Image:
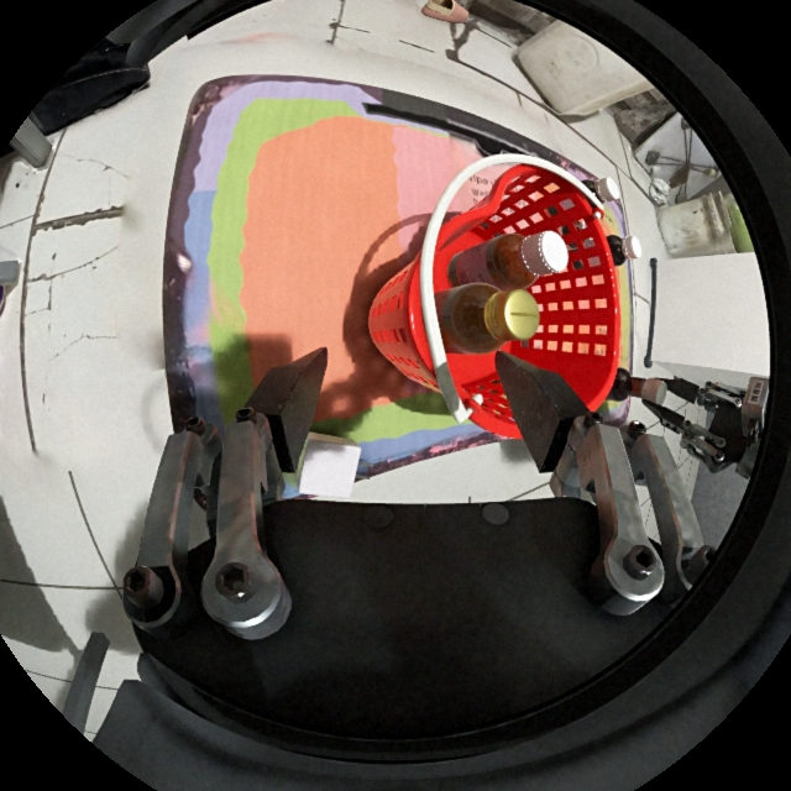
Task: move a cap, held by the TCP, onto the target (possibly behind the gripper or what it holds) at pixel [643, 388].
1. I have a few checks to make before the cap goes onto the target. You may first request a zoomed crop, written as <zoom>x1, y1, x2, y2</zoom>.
<zoom>570, 340, 700, 470</zoom>
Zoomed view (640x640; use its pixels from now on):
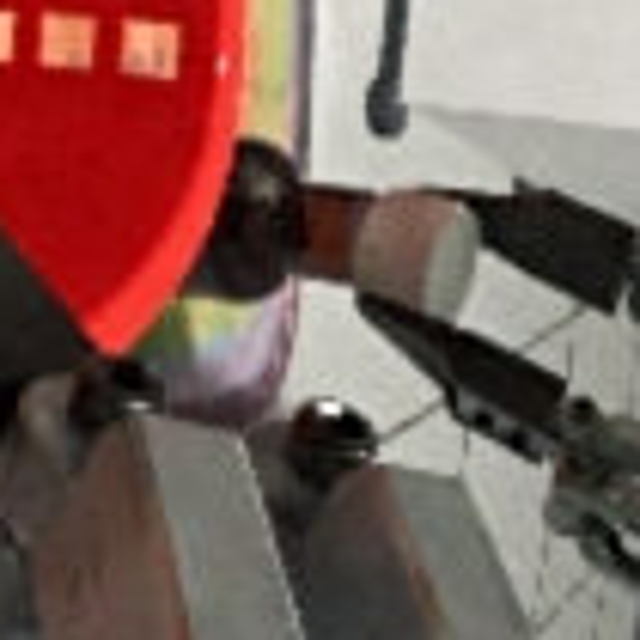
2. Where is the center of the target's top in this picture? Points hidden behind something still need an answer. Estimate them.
(364, 238)
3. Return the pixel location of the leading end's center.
(382, 248)
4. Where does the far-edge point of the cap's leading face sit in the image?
(407, 253)
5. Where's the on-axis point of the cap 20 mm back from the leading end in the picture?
(449, 272)
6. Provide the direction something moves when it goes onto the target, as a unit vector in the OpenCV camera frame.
[-0.38, -0.14, 0.91]
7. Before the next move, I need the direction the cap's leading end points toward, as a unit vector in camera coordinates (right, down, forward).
[-0.30, -0.28, 0.91]
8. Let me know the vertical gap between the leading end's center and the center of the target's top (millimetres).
6 mm
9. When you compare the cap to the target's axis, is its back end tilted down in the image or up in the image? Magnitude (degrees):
down, 8°
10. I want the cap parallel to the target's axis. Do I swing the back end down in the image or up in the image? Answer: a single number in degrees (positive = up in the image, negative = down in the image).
8
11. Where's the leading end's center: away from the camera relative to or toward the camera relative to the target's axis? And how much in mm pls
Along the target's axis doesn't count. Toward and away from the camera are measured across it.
Hard to tell from this view: somewhere between 12 mm toward and 6 mm away. A closer look or another angle would help.
